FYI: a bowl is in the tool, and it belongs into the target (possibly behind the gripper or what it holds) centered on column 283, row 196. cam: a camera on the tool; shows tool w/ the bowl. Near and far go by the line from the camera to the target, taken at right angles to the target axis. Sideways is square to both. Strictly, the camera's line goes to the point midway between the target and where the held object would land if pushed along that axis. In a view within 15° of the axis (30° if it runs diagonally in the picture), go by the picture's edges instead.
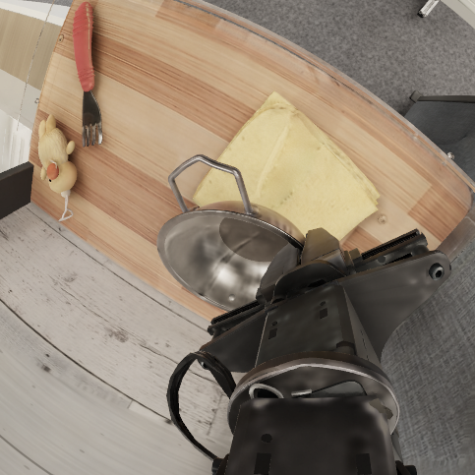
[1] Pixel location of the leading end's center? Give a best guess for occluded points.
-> [253, 237]
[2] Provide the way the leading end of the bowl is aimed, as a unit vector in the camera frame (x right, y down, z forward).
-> [0.20, -0.78, 0.59]
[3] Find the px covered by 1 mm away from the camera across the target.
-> 1.3
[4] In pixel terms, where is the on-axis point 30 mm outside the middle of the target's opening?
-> [277, 210]
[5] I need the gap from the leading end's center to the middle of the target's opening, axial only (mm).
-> 46 mm
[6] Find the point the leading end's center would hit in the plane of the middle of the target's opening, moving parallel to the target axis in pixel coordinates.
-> [267, 211]
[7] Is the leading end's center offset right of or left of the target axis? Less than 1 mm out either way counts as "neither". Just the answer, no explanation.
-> left
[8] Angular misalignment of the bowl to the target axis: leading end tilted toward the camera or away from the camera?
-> toward
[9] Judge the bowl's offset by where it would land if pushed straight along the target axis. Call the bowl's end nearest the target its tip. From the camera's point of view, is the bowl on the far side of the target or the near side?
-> The far side
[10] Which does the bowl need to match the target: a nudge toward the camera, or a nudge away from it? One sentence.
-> It needs a nudge toward the camera.
